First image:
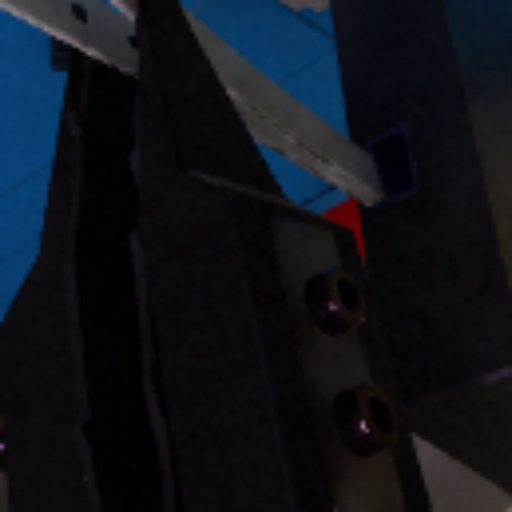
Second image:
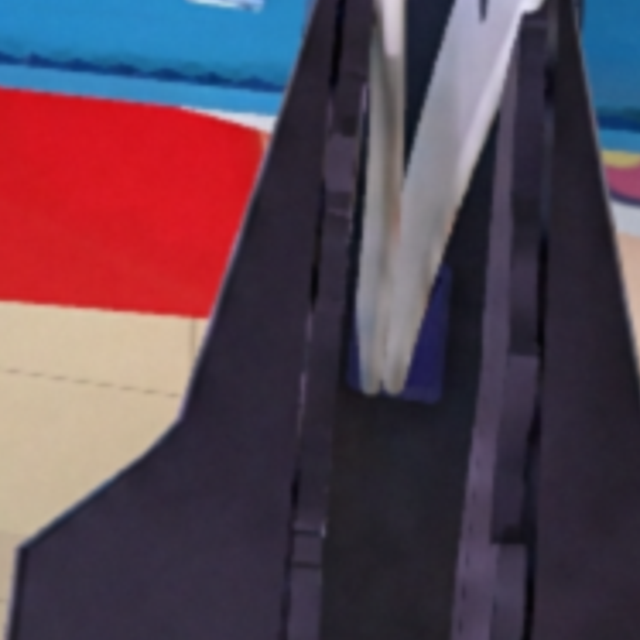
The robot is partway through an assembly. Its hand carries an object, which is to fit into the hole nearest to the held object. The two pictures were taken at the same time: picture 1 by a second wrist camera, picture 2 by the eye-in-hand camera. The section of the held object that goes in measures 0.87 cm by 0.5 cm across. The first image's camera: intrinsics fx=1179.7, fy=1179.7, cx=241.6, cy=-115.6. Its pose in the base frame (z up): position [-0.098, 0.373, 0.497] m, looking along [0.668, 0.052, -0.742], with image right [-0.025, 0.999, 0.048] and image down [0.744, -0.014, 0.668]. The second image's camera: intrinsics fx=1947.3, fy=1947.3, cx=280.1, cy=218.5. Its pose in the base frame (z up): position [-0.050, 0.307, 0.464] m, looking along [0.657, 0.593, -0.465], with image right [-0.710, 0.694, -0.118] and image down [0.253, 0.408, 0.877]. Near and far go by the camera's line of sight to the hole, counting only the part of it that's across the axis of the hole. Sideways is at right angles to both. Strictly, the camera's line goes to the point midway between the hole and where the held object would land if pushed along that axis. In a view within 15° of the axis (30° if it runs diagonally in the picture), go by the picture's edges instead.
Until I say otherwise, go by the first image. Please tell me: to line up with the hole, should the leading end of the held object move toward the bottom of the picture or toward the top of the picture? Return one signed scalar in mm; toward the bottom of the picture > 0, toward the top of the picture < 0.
-3.6
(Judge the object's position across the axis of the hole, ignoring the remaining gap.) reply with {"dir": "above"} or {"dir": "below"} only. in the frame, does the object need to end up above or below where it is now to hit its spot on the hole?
{"dir": "above"}
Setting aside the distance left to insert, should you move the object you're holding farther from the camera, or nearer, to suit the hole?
Farther
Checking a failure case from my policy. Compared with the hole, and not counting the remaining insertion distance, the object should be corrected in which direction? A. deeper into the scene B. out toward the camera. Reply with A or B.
A
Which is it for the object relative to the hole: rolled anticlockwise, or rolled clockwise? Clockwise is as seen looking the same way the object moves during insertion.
Anticlockwise
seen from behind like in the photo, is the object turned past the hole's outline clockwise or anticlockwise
anticlockwise
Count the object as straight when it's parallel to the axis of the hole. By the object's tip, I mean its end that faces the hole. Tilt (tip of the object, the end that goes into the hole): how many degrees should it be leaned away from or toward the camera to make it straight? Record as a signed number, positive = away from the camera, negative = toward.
5°
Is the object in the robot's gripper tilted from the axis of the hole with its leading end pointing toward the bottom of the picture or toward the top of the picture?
Up
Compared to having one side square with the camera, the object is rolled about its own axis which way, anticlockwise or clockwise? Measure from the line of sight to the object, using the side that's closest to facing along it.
Clockwise
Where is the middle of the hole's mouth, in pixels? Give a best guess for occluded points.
(391, 165)
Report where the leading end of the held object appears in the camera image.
(370, 181)
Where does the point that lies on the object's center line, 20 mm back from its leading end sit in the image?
(272, 115)
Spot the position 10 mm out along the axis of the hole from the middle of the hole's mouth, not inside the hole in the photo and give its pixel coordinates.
(352, 132)
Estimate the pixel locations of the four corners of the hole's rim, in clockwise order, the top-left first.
(369, 145), (404, 129), (414, 186), (378, 202)
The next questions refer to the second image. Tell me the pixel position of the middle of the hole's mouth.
(400, 324)
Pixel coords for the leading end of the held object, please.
(379, 346)
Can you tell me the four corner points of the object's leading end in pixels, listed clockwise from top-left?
(355, 299), (396, 298), (403, 394), (361, 395)
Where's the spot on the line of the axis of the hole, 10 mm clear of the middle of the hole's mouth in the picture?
(428, 266)
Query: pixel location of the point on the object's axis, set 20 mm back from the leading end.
(404, 207)
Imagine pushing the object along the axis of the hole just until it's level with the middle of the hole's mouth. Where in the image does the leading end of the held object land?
(370, 365)
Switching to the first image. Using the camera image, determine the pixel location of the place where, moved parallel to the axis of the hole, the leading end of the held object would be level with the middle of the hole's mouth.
(383, 192)
